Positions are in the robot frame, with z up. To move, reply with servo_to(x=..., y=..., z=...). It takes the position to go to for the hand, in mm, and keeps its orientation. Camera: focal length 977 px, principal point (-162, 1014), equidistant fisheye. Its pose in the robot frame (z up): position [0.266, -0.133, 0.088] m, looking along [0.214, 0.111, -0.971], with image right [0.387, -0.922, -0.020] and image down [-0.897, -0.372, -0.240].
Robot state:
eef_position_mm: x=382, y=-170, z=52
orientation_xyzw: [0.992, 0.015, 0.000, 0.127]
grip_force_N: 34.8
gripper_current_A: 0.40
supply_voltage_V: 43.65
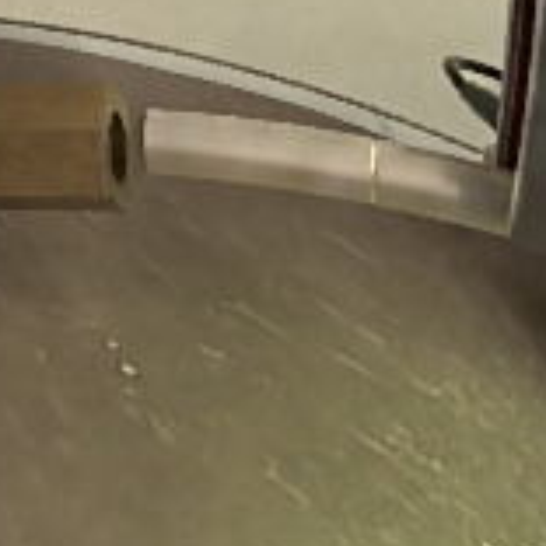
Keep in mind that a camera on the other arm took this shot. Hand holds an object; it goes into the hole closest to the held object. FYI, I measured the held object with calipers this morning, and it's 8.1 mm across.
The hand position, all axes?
x=382, y=-170, z=52
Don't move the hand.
servo_to(x=382, y=-170, z=52)
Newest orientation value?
[0.992, 0.015, 0.000, 0.127]
